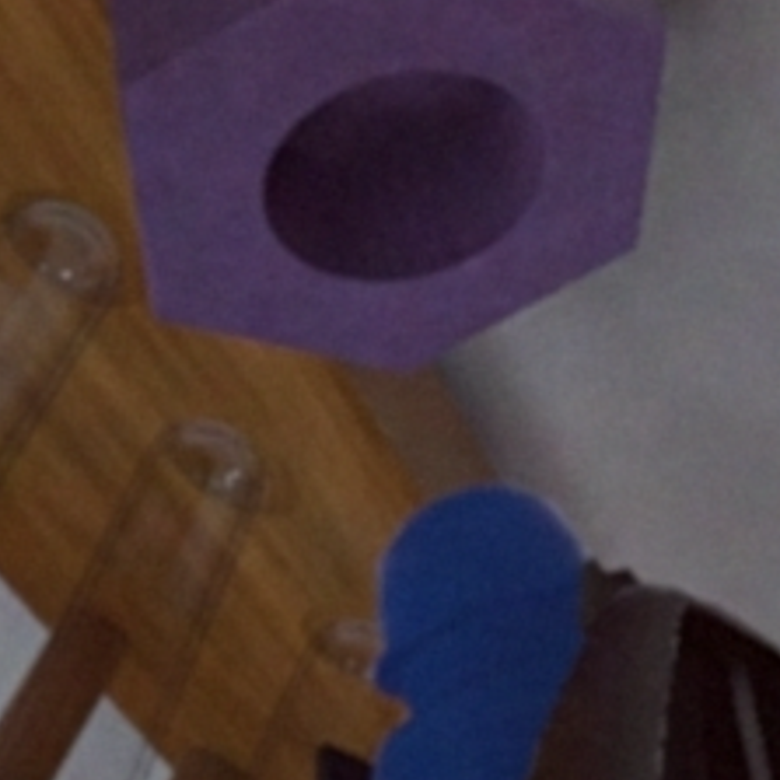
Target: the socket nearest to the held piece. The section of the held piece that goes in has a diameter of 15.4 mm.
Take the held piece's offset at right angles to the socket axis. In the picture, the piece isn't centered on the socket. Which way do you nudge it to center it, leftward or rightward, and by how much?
Rightward, 2.1 mm
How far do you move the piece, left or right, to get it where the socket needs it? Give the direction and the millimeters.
2.1 mm right
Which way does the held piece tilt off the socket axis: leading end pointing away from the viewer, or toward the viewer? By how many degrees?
Toward, 12 degrees
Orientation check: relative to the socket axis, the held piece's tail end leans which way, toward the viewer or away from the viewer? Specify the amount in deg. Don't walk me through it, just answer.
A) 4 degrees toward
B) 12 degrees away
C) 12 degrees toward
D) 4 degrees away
B
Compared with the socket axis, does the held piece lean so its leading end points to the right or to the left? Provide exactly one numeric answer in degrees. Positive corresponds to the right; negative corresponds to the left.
-3
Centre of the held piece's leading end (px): [460, 516]
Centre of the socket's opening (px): [407, 181]
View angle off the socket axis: 45 degrees
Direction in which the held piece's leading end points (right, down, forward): [-0.33, -0.78, 0.54]
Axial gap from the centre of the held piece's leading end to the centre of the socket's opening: 24.4 mm
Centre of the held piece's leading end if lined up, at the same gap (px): [498, 503]
